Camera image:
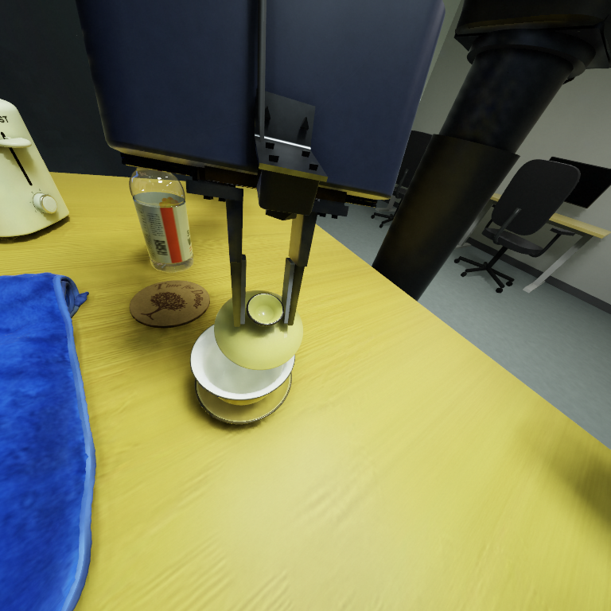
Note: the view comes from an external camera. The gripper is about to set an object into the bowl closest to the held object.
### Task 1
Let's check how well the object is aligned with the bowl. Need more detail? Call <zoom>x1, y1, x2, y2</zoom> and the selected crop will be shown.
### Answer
<zoom>160, 260, 380, 480</zoom>
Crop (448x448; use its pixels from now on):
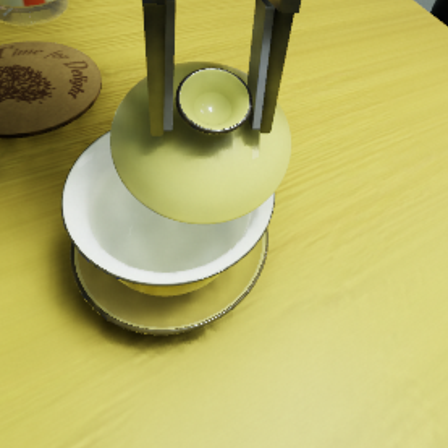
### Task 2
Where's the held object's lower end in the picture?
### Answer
[205, 136]
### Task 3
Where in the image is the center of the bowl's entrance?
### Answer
[174, 185]
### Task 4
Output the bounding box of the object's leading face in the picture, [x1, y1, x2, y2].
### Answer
[110, 63, 290, 224]
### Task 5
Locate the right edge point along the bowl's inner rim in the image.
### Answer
[270, 188]
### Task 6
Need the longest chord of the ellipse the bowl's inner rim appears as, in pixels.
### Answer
204
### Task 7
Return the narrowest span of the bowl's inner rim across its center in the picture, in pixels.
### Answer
161
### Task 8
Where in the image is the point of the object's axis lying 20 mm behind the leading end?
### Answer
[211, 113]
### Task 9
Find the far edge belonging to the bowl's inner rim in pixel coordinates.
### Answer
[182, 116]
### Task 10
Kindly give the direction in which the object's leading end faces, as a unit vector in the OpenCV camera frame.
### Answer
[-0.28, 0.52, 0.81]
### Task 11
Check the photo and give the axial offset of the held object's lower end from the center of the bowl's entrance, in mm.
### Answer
25
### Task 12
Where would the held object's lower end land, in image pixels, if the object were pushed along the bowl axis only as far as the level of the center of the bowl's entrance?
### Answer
[201, 173]
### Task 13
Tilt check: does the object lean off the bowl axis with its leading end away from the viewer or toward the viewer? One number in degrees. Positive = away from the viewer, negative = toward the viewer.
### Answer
17
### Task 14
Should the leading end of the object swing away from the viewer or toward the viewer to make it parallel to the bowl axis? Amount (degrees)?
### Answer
17° toward
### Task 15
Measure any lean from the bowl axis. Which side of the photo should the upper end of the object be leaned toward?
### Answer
The left.
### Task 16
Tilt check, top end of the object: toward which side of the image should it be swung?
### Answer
Left
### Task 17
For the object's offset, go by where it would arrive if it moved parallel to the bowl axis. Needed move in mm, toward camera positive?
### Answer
7 mm
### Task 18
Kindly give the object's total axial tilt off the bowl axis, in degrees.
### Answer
17
